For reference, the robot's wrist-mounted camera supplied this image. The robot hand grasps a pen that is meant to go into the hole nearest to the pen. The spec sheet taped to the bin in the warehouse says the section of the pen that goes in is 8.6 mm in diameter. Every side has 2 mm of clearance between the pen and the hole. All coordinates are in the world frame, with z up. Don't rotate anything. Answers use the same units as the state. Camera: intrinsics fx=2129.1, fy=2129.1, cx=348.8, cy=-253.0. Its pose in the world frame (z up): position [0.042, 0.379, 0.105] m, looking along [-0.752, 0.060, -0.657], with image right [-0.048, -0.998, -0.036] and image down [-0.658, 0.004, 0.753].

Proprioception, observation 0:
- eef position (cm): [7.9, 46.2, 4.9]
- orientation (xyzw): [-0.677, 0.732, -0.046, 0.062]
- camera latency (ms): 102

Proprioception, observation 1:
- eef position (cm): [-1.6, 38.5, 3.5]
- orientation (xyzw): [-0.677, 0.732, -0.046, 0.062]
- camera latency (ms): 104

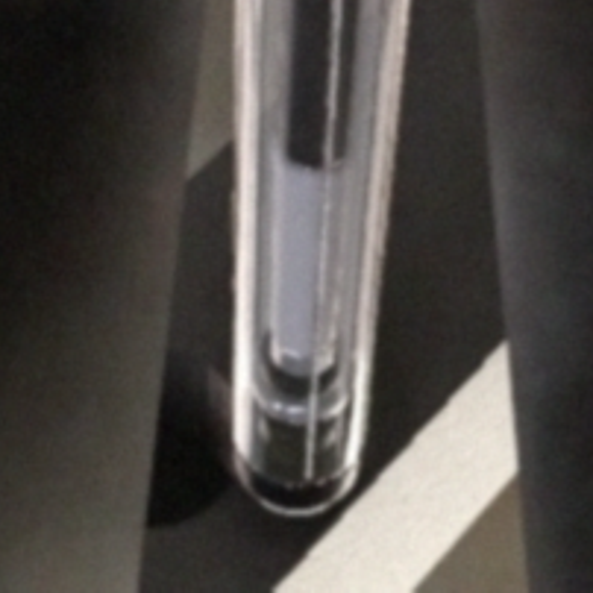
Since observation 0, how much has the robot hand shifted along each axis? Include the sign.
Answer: [-9.5, -7.7, -1.4]
